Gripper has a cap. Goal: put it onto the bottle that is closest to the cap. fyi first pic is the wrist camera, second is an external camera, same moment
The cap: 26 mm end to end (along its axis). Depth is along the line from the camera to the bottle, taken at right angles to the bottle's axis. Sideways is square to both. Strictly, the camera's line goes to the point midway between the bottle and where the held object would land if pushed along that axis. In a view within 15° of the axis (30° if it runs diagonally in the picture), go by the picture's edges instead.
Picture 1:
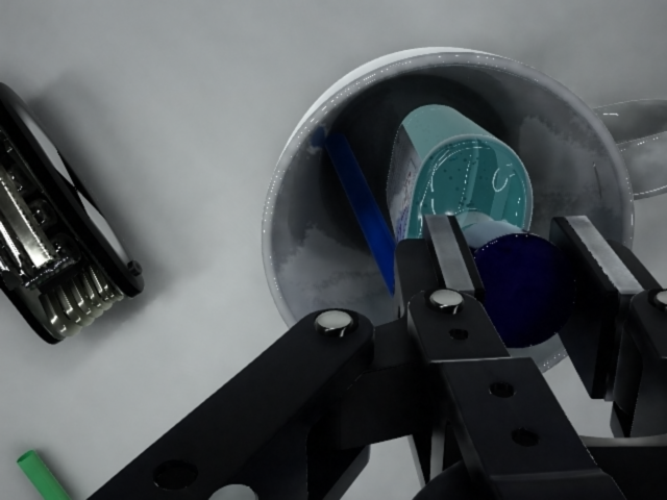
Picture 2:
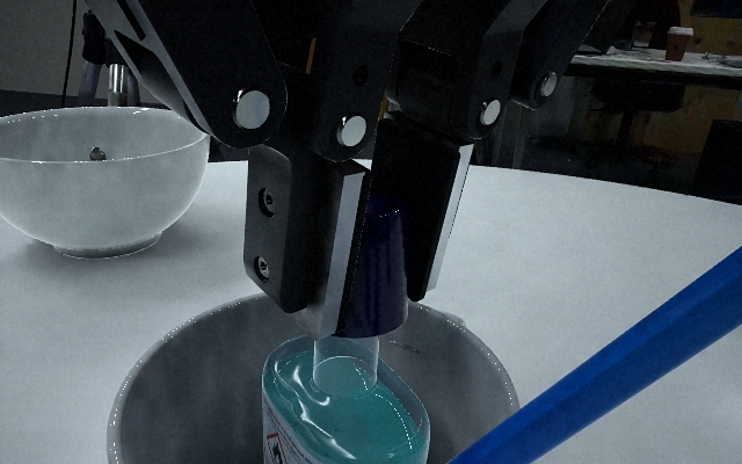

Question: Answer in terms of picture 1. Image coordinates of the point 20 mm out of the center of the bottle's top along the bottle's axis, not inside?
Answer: (487, 267)
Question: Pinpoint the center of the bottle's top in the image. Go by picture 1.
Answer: (472, 242)
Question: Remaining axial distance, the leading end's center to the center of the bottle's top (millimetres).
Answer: 17 mm
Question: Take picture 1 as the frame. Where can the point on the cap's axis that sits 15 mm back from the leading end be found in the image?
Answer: (505, 281)
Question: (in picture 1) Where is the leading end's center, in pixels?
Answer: (490, 269)
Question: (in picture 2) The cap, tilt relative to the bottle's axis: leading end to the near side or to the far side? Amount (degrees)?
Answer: 7 degrees to the near side
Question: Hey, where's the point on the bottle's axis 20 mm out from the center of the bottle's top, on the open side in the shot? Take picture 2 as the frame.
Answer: (350, 304)
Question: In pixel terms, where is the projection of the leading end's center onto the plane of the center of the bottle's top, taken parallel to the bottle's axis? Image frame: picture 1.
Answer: (478, 247)
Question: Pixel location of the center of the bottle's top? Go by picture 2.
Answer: (346, 375)
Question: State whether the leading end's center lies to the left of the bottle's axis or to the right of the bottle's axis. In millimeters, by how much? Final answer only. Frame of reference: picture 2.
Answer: 2 mm right
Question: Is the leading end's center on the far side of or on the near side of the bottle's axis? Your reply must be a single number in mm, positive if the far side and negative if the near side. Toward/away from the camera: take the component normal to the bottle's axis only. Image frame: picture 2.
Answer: 0
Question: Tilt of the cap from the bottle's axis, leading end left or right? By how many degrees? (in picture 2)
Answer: 5 degrees right
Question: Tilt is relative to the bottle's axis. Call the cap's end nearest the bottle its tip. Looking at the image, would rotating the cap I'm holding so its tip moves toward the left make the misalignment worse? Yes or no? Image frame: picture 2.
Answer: No
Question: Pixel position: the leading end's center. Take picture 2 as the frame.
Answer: (358, 315)
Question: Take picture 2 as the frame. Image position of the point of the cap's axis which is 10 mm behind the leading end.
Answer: (356, 274)
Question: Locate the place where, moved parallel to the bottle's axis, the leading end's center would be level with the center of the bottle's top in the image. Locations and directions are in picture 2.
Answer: (355, 376)
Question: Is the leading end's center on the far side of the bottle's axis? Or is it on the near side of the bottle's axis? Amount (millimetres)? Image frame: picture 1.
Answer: 2 mm to the far side
